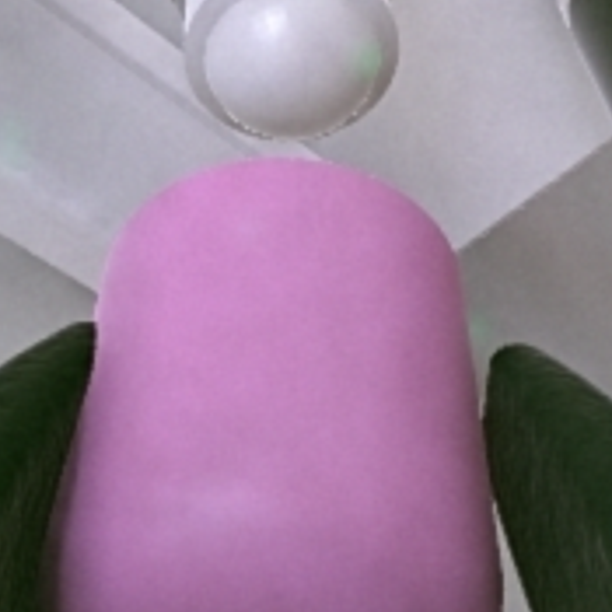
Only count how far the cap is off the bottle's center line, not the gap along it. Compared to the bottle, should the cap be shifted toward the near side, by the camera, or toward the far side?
Toward the far side, 2 mm.

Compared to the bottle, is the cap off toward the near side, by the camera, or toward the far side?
Toward the near side, 2 mm.

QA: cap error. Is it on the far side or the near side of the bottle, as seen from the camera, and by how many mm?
Near side, 2 mm

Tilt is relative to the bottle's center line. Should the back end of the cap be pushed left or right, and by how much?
Right, 4°

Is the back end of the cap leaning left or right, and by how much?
Left, 4°

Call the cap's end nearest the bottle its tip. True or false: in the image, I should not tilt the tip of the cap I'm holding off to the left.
False

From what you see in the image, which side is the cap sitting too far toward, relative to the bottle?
The left

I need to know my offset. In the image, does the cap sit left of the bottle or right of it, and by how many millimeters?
Left of it, 3 mm
